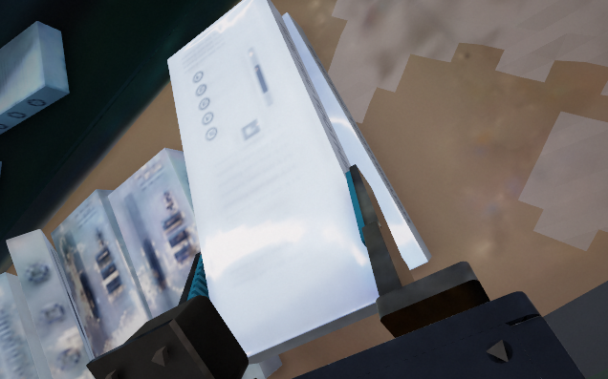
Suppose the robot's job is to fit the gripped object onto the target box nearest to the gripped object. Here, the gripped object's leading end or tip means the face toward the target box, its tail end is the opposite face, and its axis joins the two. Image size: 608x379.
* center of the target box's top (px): (302, 155)
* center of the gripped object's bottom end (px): (271, 158)
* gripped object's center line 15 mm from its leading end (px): (258, 148)
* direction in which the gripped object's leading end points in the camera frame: [0.46, 0.32, 0.83]
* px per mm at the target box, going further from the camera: 1.2
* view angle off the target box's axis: 26°
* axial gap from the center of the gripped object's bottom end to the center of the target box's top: 50.6 mm
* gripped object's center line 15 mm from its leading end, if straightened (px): (259, 155)
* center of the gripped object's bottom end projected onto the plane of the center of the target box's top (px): (304, 167)

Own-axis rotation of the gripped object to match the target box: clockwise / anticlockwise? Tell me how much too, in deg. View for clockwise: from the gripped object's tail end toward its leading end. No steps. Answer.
1° anticlockwise

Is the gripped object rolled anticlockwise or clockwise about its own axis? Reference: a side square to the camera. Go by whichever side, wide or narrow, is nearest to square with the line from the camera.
clockwise

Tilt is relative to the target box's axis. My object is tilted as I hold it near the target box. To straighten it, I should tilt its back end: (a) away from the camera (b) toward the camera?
b

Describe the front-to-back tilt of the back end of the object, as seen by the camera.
Leaning away from the camera

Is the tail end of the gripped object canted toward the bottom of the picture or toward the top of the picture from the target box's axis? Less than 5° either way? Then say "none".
up

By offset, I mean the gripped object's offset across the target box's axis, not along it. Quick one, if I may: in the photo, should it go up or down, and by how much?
Up, 8.2 mm

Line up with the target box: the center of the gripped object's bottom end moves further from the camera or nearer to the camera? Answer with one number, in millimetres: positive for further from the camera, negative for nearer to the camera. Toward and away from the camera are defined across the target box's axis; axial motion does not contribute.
4.9
